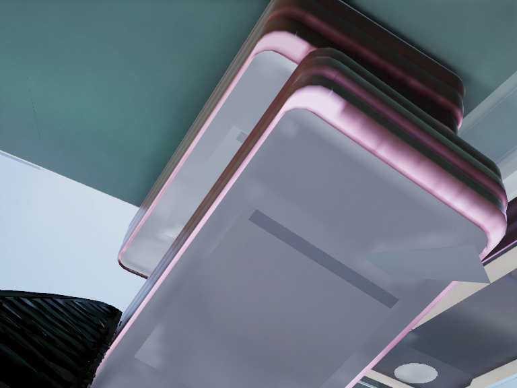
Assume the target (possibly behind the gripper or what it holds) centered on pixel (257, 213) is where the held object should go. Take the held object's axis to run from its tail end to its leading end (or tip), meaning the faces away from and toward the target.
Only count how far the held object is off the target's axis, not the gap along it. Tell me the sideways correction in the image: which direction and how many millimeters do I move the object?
Left, 7 mm
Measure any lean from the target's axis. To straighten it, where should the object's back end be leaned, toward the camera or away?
It should be leaned away from the camera.
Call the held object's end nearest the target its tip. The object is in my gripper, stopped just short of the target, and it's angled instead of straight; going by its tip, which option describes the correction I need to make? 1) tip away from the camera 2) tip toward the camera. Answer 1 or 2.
2
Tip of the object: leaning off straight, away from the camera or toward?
Away
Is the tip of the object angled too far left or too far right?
Too far left
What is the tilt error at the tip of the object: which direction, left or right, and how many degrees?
Left, 2.0°
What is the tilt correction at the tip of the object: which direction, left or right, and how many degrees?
Right, 2.0°
